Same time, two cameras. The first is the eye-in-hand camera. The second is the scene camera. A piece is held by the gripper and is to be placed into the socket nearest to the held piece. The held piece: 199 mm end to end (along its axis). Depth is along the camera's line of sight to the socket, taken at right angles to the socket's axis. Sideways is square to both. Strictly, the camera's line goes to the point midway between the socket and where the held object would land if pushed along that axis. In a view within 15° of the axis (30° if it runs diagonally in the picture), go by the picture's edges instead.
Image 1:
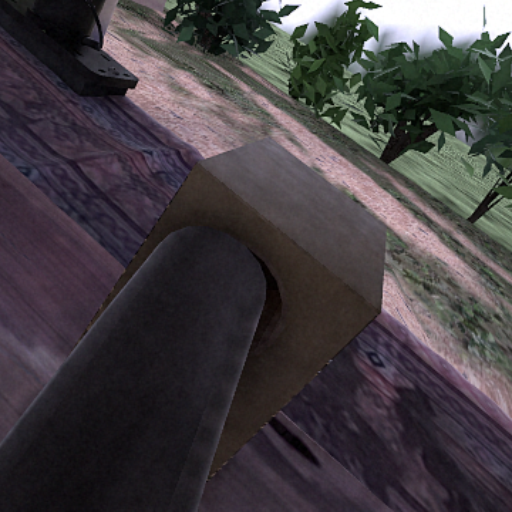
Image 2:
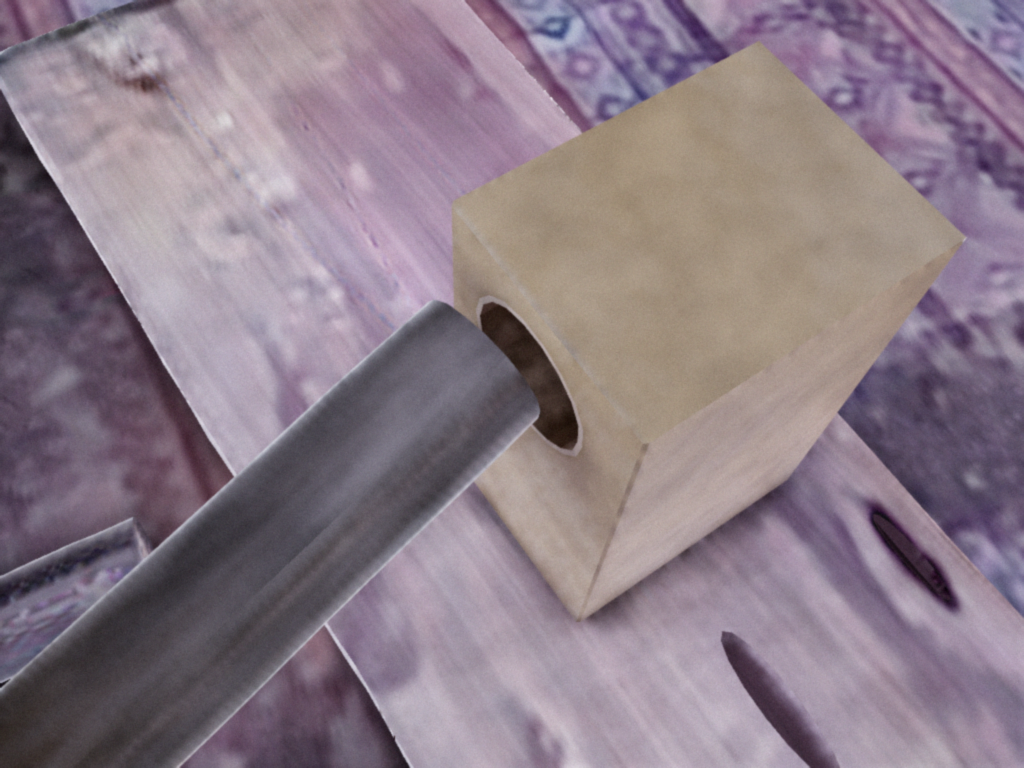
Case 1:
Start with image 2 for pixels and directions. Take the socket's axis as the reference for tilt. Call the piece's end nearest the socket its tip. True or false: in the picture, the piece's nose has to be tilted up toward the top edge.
False
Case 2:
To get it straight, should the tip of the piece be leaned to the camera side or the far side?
Lean it 2.7° to the far side.
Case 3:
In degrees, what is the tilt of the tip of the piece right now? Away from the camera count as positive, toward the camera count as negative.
-2.7°
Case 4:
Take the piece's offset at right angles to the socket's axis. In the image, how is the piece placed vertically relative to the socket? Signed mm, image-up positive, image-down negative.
+5.4 mm
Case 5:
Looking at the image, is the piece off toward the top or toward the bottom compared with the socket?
It's off toward the top of the image.
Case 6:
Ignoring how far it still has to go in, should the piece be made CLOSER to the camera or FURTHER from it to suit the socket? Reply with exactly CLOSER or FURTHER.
FURTHER
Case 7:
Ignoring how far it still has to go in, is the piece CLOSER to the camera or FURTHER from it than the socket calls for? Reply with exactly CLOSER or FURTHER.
CLOSER
